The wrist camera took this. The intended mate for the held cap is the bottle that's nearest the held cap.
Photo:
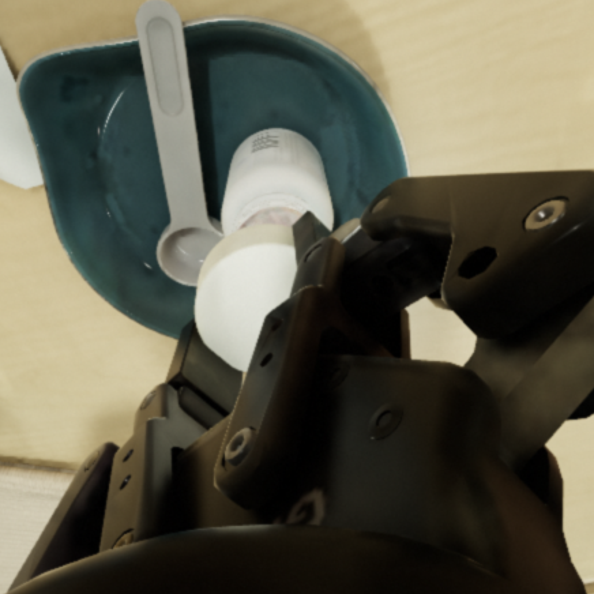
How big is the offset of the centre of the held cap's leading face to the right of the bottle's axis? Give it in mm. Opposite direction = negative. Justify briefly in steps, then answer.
Leading end at (267, 289), bottle at (277, 249)
Gap along the axis ≈ 49.6 mm
Pushed straight on, it lands at (268, 222)
Its miss has a component of 9.4 px left
Scale that way ≈ 2.48 px/mm
Offset = 9.4 / 2.48 = 3.8 mm
Answer: -3.8
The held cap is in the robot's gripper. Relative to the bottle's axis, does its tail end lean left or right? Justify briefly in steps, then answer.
Leading end at (267, 289)
10 mm back along its center line: (268, 303)
If it were straight, that would be at (267, 306)
The difference has a component of 1.6 px right
At about 3.29 px/mm, that's 1.6 / 3.29 = 0.5 mm
Its tail end leans asin(0.5 / 10) = 3° that way, so its leading end points left
Answer: right
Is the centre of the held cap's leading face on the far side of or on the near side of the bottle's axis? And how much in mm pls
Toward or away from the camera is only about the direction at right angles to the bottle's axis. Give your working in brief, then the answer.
Leading end at (267, 289), bottle at (277, 249)
Gap along the axis ≈ 49.6 mm
Pushed straight on, it lands at (268, 222)
Its miss has a component of 27.2 px to the near side
Scale that way ≈ 2.22 px/mm
Offset = 27.2 / 2.22 = 12.3 mm
Answer: 12.3 mm to the near side
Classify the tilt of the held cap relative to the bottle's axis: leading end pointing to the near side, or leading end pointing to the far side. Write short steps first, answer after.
Leading end at (267, 289)
10 mm back along its center line: (268, 303)
If it were straight, that would be at (267, 306)
The difference has a component of 3.3 px to the near side
At about 2.73 px/mm, that's 3.3 / 2.73 = 1.2 mm
Its tail end leans asin(1.2 / 10) = 7° that way, so its leading end points to the far side
Answer: far side
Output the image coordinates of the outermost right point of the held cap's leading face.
(335, 287)
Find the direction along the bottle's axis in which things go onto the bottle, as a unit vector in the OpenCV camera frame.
[-0.03, -0.52, 0.85]
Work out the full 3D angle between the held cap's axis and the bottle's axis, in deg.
8
